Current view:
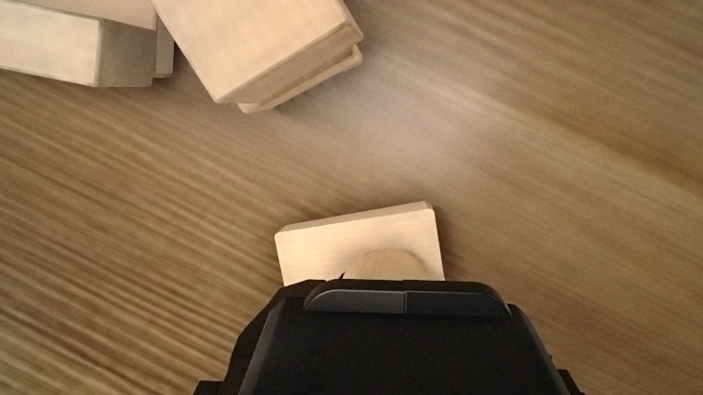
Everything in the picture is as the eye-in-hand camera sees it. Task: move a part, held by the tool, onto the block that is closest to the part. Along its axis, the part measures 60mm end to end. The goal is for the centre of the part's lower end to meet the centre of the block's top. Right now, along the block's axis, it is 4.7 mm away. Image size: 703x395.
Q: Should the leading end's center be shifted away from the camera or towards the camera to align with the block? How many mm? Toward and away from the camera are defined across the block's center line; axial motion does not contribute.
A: Away, 4 mm
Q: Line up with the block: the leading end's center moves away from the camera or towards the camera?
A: Away
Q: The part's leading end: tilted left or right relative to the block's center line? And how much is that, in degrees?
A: Left, 2°
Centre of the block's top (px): (366, 294)
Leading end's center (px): (385, 290)
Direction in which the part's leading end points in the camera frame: [0.04, -0.18, 0.98]
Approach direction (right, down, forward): [0.08, -0.17, 0.98]
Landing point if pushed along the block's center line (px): (385, 285)
